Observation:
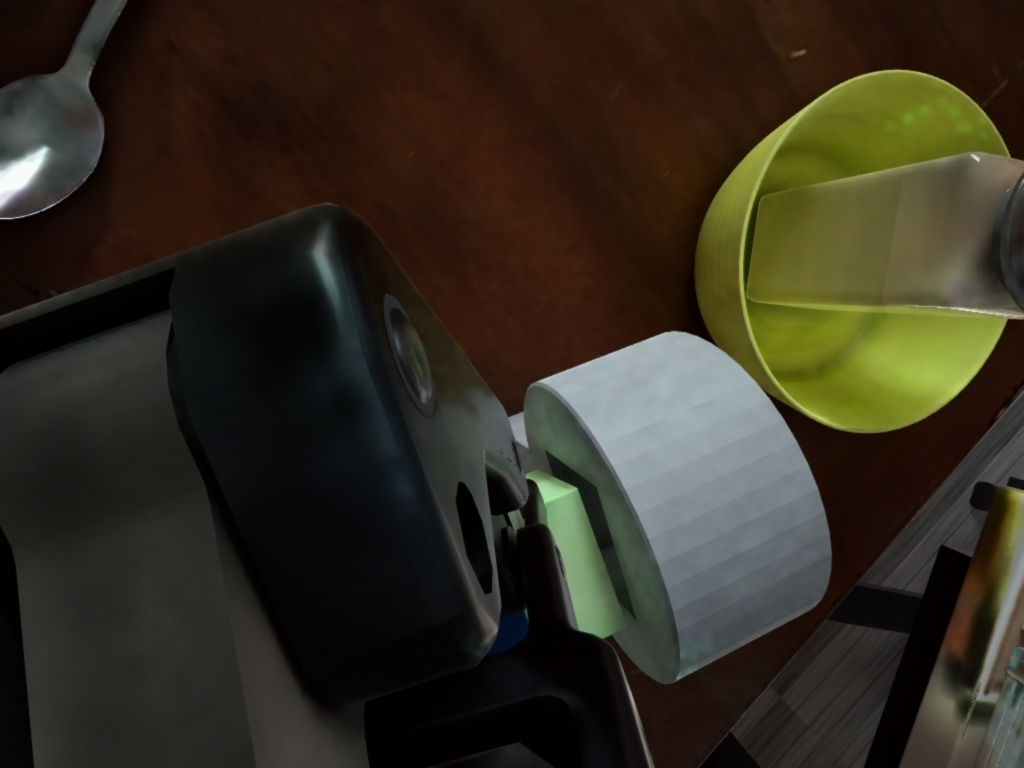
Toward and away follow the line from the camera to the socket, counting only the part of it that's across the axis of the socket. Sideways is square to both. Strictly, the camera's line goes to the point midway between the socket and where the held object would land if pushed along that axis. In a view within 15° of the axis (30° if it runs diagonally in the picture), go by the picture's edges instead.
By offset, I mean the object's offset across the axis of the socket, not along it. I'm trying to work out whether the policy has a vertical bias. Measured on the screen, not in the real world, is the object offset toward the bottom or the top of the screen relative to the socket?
Bottom
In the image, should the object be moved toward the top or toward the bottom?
Top
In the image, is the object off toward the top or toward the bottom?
Bottom
